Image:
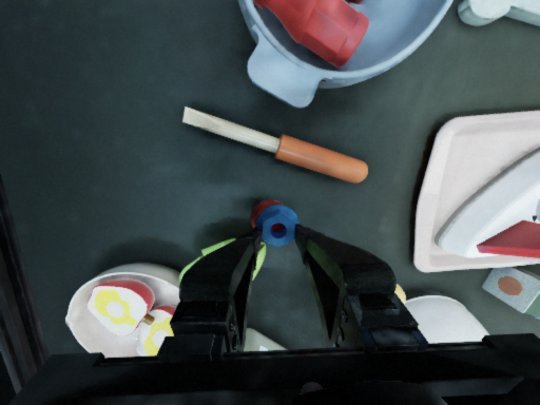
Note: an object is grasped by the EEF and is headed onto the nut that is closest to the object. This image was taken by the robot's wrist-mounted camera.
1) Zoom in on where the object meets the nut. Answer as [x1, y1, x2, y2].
[220, 180, 330, 290]
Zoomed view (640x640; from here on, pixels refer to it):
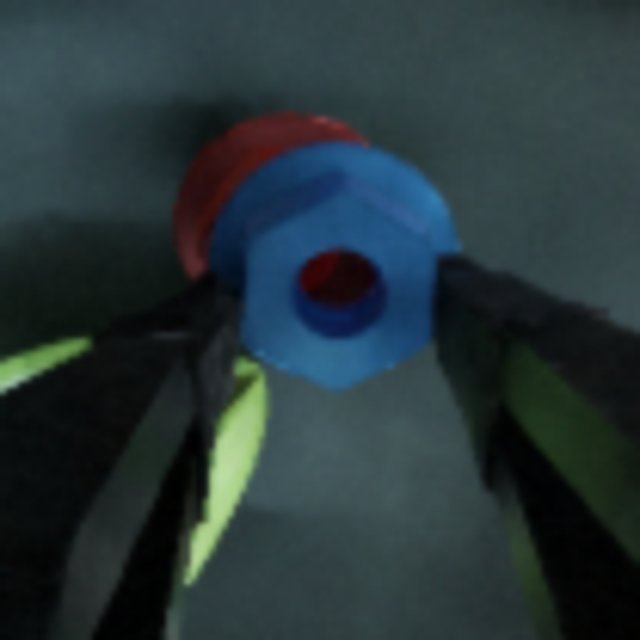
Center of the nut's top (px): [292, 254]
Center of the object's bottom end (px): [333, 260]
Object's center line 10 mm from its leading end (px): [337, 285]
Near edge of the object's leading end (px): [313, 141]
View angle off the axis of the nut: 23 degrees
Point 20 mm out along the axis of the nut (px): [300, 317]
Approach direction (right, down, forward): [-0.05, -0.28, 0.96]
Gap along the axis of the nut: 1.4 mm
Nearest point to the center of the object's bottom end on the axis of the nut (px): [292, 258]
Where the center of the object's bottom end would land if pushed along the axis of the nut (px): [332, 256]
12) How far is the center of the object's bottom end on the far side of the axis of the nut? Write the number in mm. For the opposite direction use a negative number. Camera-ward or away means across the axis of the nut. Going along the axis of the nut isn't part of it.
1.3
